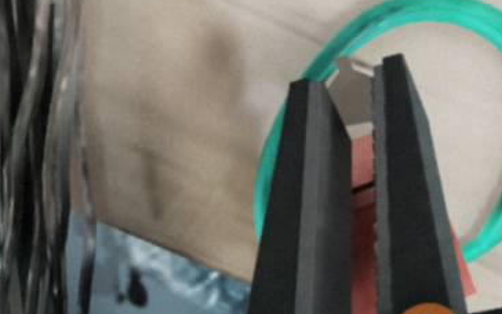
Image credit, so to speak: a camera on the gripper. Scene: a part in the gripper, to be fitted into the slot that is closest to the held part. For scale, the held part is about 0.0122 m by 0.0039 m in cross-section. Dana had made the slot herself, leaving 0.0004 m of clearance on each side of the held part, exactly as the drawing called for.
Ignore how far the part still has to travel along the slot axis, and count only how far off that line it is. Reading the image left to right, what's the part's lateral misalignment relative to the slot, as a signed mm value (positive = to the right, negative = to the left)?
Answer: +2 mm

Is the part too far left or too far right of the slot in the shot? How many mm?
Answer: Right, 2 mm

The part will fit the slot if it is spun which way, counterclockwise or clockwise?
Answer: counterclockwise

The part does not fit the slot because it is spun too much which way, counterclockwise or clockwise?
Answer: clockwise

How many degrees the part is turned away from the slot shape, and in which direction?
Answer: 18° clockwise

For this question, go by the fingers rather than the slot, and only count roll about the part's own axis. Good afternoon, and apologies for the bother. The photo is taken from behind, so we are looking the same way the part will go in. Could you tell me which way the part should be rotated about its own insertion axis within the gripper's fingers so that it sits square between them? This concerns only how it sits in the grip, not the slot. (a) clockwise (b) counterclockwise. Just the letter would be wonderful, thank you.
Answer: b

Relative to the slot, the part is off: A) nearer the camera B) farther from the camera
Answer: A

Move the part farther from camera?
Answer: Yes

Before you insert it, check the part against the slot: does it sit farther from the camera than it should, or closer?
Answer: Closer

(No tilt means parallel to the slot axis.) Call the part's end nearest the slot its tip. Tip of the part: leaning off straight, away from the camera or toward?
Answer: Away

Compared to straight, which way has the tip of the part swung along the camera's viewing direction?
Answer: Away from the camera
